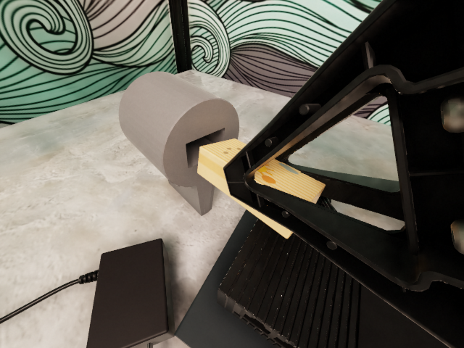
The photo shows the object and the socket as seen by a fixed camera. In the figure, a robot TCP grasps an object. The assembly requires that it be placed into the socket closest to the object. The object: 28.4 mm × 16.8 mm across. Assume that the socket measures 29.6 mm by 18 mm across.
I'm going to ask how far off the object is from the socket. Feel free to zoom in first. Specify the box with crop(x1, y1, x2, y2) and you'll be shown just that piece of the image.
crop(150, 90, 290, 230)
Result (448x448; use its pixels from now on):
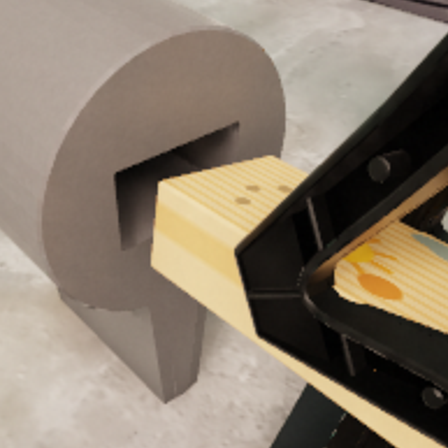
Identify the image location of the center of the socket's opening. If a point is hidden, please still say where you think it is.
x=182, y=185
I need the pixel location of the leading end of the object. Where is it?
x=213, y=207
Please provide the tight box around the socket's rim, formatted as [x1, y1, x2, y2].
[113, 120, 240, 252]
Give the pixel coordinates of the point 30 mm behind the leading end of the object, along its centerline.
x=341, y=285
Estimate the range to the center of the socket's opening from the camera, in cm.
11.4 cm
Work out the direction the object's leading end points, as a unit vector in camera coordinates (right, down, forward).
[-0.73, -0.47, 0.50]
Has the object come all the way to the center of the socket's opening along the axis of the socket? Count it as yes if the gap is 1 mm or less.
no
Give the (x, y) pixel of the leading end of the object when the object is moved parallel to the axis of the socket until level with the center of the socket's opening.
x=182, y=185
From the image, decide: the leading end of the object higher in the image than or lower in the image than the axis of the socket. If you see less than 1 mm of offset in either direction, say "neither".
neither
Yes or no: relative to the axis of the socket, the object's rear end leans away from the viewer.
no
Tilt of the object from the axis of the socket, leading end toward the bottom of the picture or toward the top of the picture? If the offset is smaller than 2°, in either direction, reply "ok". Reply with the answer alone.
down
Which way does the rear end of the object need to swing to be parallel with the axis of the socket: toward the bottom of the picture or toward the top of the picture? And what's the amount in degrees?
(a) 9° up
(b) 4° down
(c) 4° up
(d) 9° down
b
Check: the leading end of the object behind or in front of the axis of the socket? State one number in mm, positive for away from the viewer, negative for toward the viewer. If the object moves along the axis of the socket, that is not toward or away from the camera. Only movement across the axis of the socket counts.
0.0
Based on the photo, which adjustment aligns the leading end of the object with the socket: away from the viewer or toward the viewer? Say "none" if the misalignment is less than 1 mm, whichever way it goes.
none
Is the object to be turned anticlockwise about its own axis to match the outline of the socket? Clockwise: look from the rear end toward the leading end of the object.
yes
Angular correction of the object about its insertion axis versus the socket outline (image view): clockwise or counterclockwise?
counterclockwise
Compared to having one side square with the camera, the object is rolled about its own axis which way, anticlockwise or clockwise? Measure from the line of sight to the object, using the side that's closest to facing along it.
anticlockwise
